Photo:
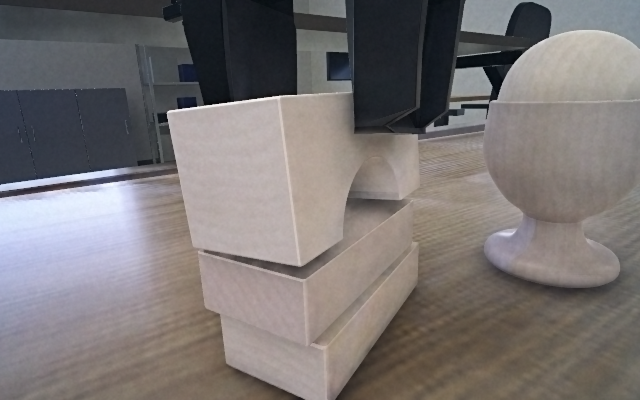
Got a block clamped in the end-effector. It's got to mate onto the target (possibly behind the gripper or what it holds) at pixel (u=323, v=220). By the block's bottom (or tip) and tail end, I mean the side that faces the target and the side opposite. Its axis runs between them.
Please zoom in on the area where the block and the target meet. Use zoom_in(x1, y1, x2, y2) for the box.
zoom_in(110, 20, 490, 400)
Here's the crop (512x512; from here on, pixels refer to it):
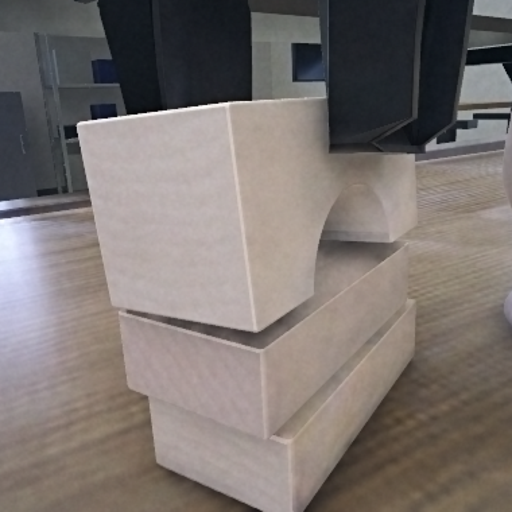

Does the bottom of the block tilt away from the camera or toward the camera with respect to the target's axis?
Toward

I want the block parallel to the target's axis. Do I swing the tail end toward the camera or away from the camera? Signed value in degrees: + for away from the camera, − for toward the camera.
-2

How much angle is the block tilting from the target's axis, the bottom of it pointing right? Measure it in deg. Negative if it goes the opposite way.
4

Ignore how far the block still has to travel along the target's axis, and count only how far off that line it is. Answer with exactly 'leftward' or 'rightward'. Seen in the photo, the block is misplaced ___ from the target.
rightward

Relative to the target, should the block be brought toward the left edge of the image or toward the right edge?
It should be brought toward the left edge.

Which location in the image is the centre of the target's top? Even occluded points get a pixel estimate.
[287, 270]

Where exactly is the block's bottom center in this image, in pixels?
[290, 260]

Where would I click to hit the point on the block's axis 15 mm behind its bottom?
[282, 182]

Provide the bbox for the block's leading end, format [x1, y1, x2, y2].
[110, 222, 418, 334]

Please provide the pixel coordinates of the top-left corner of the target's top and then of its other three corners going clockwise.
[113, 310], [300, 228], [412, 241], [262, 350]

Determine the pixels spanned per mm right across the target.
5.1

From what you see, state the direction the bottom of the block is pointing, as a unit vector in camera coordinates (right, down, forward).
[0.10, 0.97, 0.24]

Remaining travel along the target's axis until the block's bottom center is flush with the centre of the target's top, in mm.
2.5 mm

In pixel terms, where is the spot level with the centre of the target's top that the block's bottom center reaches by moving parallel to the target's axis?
[290, 272]

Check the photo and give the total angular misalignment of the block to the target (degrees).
4°
